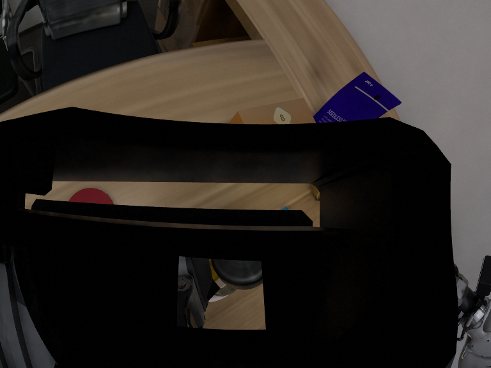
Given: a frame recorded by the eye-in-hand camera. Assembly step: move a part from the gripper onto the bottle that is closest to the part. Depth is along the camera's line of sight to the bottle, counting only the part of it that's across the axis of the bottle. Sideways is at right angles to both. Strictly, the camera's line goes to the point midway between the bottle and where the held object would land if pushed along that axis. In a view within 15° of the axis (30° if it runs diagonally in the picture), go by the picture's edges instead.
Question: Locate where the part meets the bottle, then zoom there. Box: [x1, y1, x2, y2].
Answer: [170, 200, 300, 330]
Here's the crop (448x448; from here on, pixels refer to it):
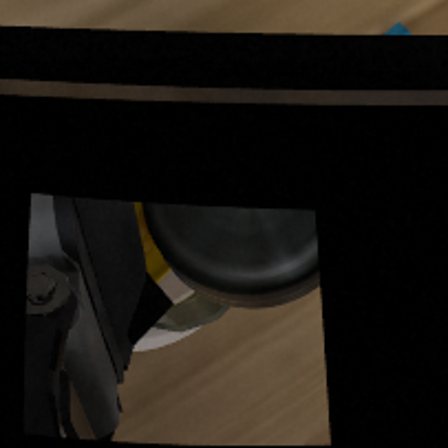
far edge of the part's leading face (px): [354, 232]
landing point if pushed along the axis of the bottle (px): [225, 203]

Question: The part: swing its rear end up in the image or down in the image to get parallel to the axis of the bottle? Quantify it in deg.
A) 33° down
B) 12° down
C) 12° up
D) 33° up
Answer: B

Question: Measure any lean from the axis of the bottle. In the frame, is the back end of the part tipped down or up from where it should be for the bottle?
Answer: up

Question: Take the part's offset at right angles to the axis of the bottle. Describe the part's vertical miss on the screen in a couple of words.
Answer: Too far up

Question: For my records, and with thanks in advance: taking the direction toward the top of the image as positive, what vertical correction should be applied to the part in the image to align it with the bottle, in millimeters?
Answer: -14.6 mm
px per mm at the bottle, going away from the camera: 4.4

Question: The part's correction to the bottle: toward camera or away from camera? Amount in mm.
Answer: Toward camera, 5.7 mm.

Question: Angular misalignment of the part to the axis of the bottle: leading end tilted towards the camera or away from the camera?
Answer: away

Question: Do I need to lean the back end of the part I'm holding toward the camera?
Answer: No.
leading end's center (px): [254, 210]
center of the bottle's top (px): [179, 255]
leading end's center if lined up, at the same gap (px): [203, 267]
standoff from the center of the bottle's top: 17.1 mm
